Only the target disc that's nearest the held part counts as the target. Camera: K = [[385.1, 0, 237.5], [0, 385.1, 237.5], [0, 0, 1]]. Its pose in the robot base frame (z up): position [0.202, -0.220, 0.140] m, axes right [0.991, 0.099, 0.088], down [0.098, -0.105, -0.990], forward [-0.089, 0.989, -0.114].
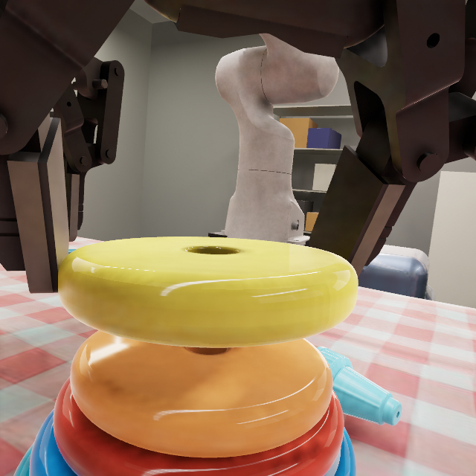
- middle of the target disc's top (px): (207, 345)
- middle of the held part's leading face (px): (211, 299)
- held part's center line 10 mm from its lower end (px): (212, 264)
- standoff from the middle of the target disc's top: 24 mm
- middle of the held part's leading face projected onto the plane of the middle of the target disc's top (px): (204, 383)
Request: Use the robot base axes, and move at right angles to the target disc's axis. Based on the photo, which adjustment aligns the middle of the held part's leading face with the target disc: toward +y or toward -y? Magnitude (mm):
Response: +y, 27 mm
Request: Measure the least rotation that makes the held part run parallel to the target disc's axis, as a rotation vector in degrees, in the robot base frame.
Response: [0, 3, 0]
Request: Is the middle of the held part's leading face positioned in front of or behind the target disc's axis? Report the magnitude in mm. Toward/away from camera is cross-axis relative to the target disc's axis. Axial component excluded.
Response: in front, 27 mm
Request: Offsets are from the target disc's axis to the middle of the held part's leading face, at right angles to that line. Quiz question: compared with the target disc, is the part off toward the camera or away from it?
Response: Toward it
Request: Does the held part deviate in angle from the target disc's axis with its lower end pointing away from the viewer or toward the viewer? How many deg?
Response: toward, 1°
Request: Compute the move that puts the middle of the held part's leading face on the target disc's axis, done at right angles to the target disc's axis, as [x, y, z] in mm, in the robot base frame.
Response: [-4.1, 27.0, 0.0]
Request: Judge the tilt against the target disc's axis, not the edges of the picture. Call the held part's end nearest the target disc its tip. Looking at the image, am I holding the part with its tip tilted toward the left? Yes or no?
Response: No
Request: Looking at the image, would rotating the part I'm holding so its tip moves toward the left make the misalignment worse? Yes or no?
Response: No
